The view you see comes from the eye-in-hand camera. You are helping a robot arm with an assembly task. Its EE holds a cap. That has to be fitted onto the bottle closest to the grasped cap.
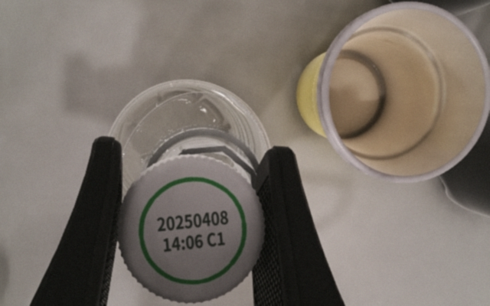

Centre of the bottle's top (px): [208, 197]
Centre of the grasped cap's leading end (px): [188, 221]
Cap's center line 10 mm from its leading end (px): [191, 227]
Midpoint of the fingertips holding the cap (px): [193, 159]
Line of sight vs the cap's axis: 8°
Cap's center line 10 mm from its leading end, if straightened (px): [191, 231]
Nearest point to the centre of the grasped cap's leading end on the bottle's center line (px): [210, 200]
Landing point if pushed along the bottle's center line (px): [187, 219]
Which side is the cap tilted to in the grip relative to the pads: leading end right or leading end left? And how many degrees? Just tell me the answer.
0°
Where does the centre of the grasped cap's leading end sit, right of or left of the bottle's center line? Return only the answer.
Left
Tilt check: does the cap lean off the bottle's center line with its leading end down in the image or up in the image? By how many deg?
Down, 5°
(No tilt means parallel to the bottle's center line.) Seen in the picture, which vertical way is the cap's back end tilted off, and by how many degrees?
Up, 5°
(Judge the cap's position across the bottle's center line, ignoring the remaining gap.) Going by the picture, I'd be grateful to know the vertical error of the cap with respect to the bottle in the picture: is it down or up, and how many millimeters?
Down, 5.0 mm
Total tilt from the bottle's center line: 5°
